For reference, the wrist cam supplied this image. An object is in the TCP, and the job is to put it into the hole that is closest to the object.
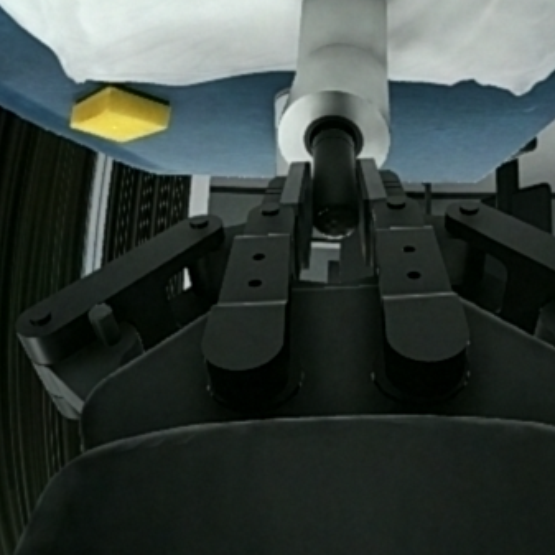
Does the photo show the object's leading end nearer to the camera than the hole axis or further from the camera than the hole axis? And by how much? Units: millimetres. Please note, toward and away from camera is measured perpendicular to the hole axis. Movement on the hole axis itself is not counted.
Nearer, 0.5 mm
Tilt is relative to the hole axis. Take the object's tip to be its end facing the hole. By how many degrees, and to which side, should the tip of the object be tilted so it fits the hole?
6° to the right
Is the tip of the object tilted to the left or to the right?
The tip is tilted to the left.
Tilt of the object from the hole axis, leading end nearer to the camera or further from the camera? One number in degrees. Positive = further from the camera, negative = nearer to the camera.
1
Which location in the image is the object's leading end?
(332, 145)
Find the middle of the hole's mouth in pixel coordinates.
(333, 141)
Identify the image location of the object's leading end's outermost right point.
(353, 147)
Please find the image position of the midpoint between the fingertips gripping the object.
(334, 193)
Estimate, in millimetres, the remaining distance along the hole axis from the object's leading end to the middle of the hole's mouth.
4.1 mm
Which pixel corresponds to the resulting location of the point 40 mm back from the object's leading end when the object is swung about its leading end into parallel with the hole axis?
(322, 214)
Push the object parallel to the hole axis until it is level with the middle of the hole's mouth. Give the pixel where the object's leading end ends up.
(333, 140)
